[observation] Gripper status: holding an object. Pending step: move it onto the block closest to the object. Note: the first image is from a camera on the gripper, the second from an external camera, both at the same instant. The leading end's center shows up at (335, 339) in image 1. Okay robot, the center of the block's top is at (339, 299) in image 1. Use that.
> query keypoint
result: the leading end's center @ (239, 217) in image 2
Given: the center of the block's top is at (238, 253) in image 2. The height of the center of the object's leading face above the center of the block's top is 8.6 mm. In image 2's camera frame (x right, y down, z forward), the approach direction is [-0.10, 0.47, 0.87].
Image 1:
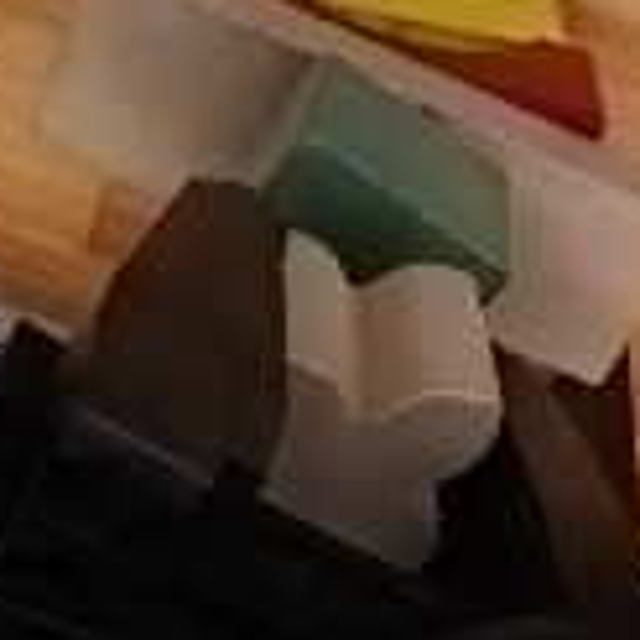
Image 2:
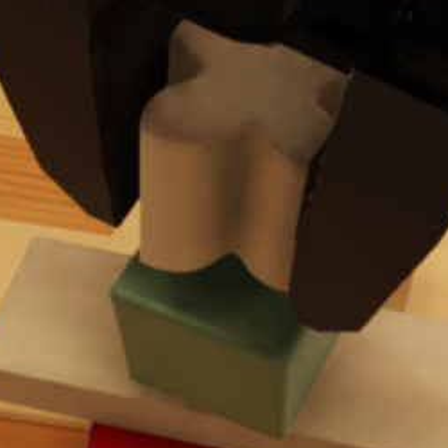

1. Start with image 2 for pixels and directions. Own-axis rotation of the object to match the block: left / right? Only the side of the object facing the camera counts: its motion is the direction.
left
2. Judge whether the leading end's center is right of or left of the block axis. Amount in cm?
0.04 cm right
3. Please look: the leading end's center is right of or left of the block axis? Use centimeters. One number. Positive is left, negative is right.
-0.04
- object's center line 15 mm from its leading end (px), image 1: (338, 420)
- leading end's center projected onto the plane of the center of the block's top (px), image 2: (241, 252)
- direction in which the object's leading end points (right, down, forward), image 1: [-0.02, -0.34, 0.94]
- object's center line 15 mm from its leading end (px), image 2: (249, 143)
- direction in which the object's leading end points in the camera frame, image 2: [-0.22, 0.50, 0.84]
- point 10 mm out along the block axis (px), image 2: (235, 212)
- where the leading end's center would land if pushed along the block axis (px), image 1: (343, 299)
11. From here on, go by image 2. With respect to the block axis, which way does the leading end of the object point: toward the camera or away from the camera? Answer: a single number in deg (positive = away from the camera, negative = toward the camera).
-1.3
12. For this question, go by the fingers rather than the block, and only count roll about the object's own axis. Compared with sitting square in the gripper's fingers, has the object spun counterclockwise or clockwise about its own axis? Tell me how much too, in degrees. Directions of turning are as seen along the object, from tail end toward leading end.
18.1° counterclockwise
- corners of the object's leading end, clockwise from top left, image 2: (170, 138), (331, 172), (313, 302), (135, 268)
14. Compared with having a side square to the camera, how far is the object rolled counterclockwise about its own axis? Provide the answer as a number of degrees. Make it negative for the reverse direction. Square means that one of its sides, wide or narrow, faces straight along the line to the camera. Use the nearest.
-2.6
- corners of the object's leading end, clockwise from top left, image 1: (256, 214), (479, 270), (407, 450), (199, 402)
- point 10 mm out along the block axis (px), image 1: (329, 347)
